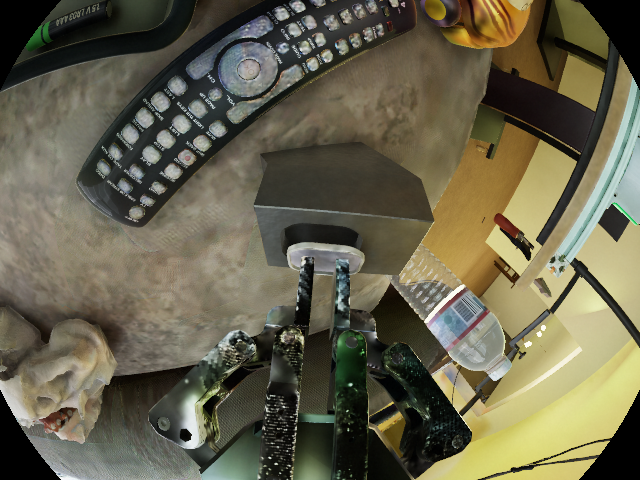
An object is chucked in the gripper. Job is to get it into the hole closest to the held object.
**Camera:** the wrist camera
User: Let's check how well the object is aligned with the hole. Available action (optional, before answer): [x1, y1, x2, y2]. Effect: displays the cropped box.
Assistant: [230, 150, 420, 340]
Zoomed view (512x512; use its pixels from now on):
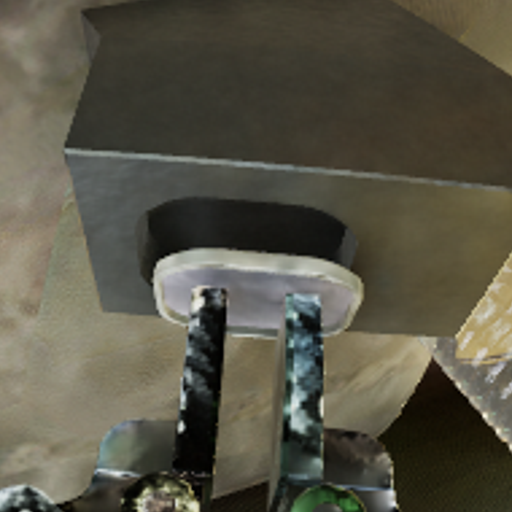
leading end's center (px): (256, 291)
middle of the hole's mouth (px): (243, 260)
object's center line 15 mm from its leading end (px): (251, 362)
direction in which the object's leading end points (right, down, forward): [0.08, -0.88, 0.47]
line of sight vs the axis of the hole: 56°
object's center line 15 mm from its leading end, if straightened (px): (252, 358)
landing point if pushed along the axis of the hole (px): (257, 277)

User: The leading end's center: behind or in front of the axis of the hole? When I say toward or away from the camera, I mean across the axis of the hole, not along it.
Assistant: behind

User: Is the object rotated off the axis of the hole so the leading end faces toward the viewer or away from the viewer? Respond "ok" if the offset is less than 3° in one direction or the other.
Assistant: toward
